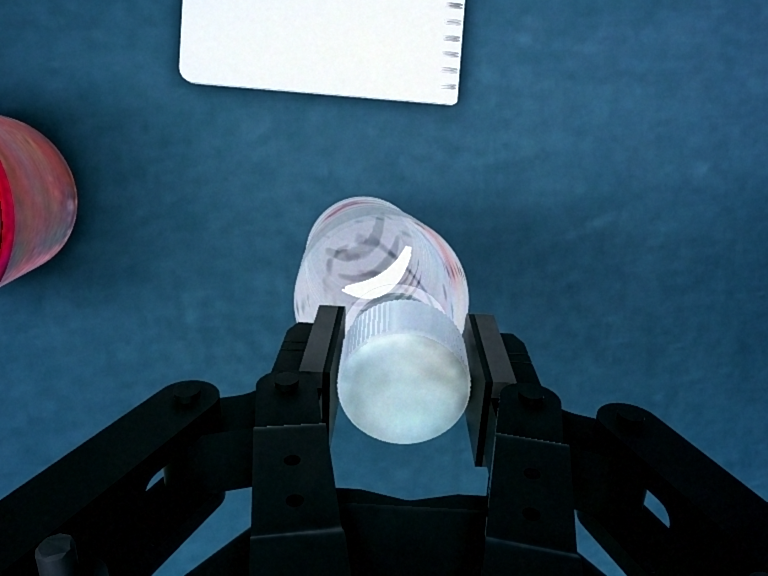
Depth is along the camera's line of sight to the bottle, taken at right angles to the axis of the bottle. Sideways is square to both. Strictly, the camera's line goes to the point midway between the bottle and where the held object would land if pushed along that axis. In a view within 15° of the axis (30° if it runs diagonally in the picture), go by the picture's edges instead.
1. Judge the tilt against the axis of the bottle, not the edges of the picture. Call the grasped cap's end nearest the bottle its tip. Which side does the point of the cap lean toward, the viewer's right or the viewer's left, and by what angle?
The viewer's right, 10°
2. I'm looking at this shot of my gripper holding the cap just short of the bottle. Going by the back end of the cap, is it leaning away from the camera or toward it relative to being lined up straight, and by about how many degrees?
Away from the camera, 10°
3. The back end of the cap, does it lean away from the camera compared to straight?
Yes
